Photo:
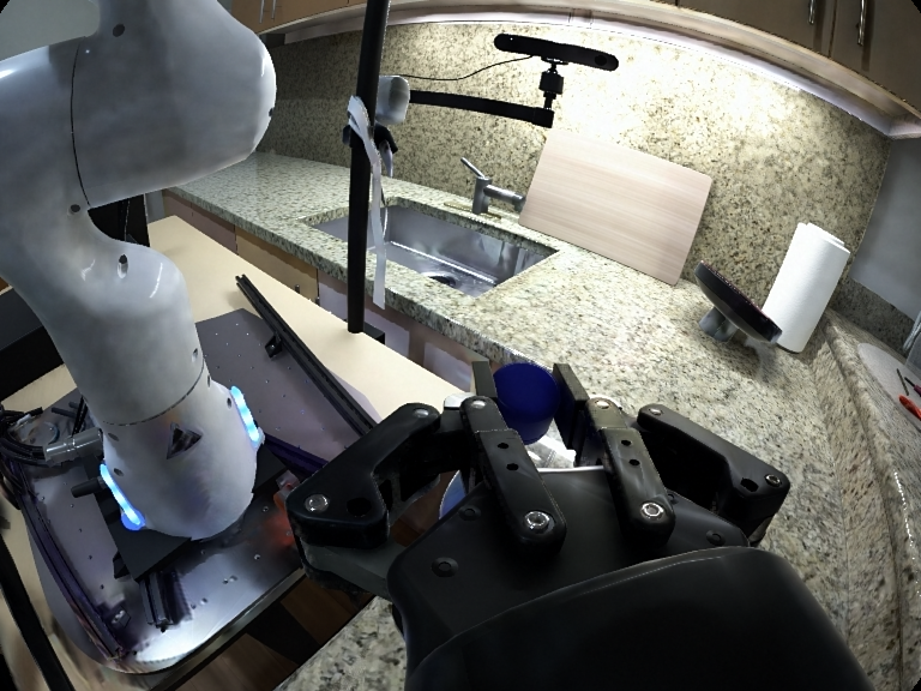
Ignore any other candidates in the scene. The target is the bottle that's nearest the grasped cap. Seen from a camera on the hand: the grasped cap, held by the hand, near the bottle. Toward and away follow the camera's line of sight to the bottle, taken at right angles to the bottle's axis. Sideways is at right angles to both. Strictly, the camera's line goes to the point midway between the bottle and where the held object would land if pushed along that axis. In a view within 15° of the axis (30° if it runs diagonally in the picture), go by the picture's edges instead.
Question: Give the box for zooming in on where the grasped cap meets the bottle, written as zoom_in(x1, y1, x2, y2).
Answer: zoom_in(400, 340, 580, 520)
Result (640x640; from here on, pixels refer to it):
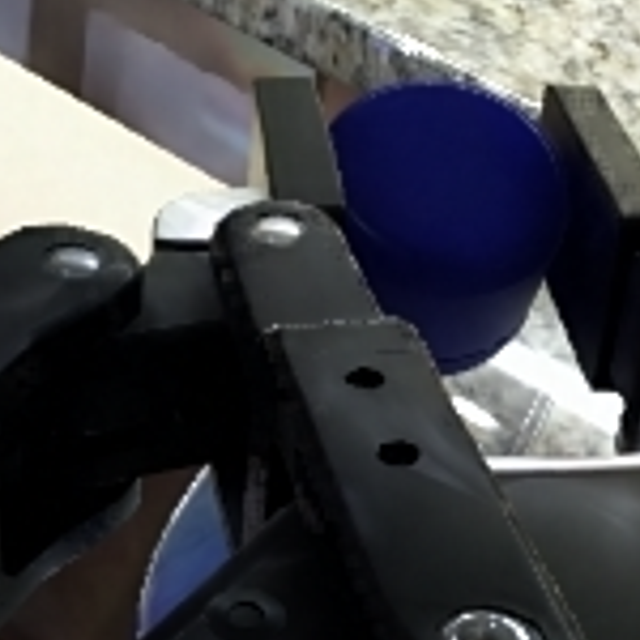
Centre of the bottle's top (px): (460, 377)
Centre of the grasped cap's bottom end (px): (415, 274)
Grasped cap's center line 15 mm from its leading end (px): (436, 204)
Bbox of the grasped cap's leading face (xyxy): [297, 179, 532, 378]
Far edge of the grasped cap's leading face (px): (448, 186)
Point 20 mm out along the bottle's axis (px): (501, 271)
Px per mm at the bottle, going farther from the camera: 5.6
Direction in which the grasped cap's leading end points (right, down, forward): [-0.04, 0.69, 0.73]
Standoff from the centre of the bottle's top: 14 mm
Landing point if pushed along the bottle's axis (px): (392, 345)
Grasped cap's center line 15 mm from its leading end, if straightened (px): (443, 186)
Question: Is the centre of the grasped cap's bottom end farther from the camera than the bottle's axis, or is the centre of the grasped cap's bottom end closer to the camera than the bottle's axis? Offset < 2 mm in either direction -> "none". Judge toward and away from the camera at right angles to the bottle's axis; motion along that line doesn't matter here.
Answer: none
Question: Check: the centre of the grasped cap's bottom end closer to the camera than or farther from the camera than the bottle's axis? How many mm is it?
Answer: 1 mm farther
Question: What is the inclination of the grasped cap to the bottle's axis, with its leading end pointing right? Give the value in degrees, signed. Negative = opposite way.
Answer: 0
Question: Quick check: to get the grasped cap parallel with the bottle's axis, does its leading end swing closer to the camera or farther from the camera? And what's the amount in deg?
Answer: 12° closer
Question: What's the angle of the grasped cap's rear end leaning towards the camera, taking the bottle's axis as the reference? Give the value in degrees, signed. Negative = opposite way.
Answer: 12
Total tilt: 12°
